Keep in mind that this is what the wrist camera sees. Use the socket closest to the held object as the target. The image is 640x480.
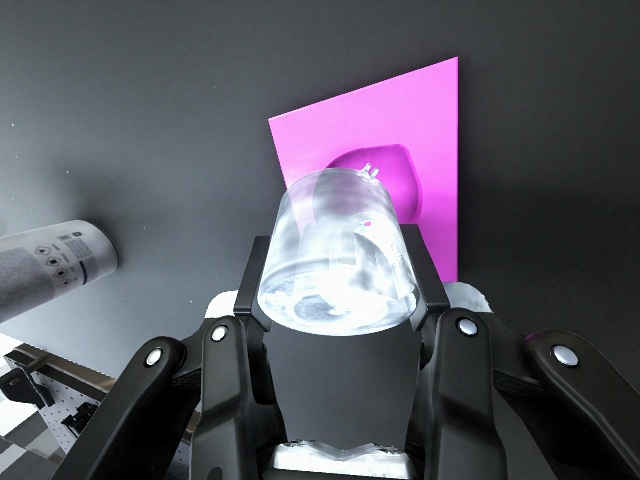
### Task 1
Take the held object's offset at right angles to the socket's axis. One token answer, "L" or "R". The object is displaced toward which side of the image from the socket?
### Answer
L

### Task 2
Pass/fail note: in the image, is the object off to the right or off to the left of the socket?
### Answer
Off to the left

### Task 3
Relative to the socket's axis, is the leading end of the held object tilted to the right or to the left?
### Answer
left

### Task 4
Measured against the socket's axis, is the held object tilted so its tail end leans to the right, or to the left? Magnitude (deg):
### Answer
10 degrees right

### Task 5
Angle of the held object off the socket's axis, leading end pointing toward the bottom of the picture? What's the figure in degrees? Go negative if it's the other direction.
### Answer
-26

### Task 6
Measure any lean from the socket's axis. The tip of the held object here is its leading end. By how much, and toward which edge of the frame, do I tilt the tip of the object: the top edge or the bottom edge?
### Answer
26° toward the bottom edge

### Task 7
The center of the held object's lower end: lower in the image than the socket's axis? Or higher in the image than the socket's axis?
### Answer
lower
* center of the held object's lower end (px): (337, 216)
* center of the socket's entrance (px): (366, 202)
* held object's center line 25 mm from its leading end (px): (338, 253)
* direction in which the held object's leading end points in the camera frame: [0.03, -0.75, 0.66]
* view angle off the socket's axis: 12 degrees
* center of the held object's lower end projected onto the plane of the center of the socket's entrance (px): (341, 209)
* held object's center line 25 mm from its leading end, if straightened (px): (328, 232)
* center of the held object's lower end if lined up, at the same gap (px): (366, 209)
